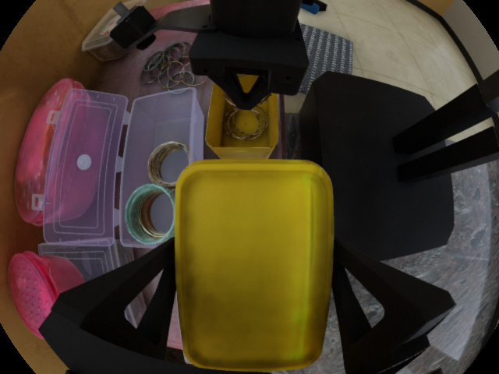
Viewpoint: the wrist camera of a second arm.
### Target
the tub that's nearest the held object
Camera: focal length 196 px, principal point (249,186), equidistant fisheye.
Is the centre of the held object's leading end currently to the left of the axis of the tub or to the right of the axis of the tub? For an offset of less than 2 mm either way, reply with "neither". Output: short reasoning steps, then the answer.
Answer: Leading end at (247,89), tub at (243,100)
Gap along the axis ≈ 20.6 mm
Pushed straight in, it lands at (248,99)
Its miss has a component of 4.8 px to the right
Scale that way ≈ 0.82 px/mm
Offset = 4.8 / 0.82 = 5.9 mm
Answer: right
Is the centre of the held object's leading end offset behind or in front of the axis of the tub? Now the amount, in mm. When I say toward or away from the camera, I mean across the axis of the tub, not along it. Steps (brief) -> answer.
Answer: Leading end at (247,89), tub at (243,100)
Gap along the axis ≈ 20.6 mm
Pushed straight in, it lands at (248,99)
Its miss has a component of 1.2 px away from the viewer
Scale that way ≈ 0.66 px/mm
Offset = 1.2 / 0.66 = 1.8 mm
Answer: 1.8 mm behind
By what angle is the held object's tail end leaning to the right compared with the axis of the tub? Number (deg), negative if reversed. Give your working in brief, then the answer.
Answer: Leading end at (247,89)
10 mm back along its center line: (246,83)
If it were straight, that would be at (247,84)
The difference has a component of 1.1 px to the left
At about 0.92 px/mm, that's 1.1 / 0.92 = 1.2 mm
Its tail end leans asin(1.2 / 10) = 7° that way, so its leading end points to the right
Answer: -7
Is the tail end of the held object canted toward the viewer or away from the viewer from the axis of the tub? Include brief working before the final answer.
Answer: If it were straight, the held object would be seen about 37° from end-on
It's seen about 45° from end-on
Its tail end leans 45 - 37 = 8° away from the viewer, so its leading end points toward the viewer
Answer: away
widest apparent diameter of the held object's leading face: 51 px
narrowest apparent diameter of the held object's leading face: 35 px
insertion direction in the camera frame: [0.01, 0.14, 0.99]
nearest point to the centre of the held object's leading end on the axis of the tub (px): (242,91)
